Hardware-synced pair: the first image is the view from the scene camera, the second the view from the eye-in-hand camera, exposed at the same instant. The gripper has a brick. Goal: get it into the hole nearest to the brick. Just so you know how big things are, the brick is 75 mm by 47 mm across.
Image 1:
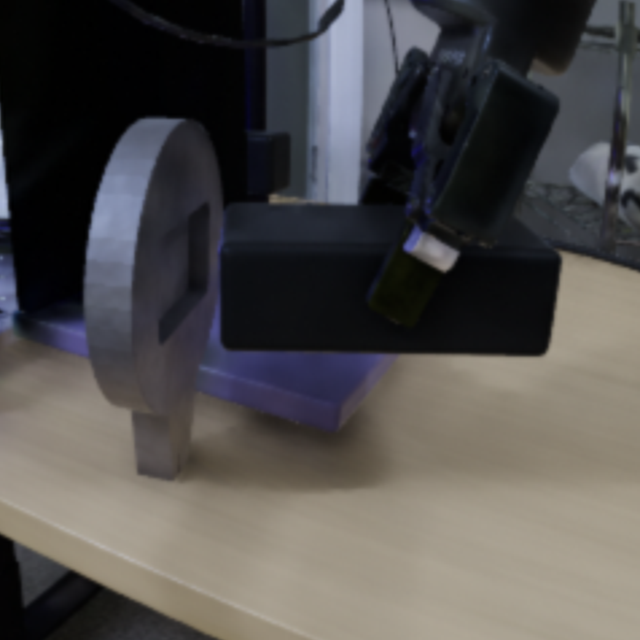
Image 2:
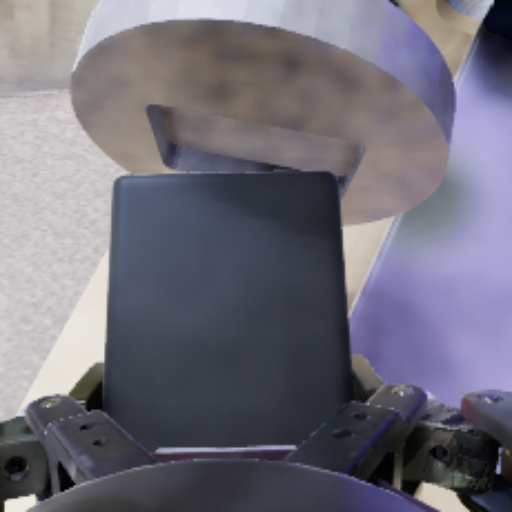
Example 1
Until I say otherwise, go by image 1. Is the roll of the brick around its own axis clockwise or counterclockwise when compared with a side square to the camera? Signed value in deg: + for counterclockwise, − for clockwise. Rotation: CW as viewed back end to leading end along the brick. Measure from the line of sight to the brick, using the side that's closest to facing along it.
18.6

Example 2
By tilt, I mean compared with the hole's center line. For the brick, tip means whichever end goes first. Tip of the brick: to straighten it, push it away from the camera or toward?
Away

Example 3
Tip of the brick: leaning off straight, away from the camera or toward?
Toward

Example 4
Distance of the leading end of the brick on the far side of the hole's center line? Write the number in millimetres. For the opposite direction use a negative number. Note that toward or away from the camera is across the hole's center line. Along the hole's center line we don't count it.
-6.6

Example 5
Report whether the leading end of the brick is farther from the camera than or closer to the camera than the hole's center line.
Closer
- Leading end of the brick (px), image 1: (222, 271)
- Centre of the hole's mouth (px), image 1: (186, 268)
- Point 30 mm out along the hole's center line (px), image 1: (249, 275)
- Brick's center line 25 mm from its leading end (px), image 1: (277, 272)
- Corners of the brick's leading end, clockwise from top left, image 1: (223, 204), (225, 290), (219, 350), (217, 247)
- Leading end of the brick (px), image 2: (226, 198)
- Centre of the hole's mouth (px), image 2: (253, 158)
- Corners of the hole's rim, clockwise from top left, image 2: (142, 102), (369, 144), (341, 202), (164, 168)
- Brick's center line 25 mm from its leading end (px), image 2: (227, 262)
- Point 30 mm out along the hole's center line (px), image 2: (236, 231)
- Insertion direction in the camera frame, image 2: [0.21, -0.96, 0.19]
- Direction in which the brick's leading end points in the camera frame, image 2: [-0.02, -0.97, 0.23]
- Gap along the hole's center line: 18.8 mm
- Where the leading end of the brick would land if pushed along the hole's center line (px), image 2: (237, 151)
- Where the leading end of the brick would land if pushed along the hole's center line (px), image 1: (182, 267)
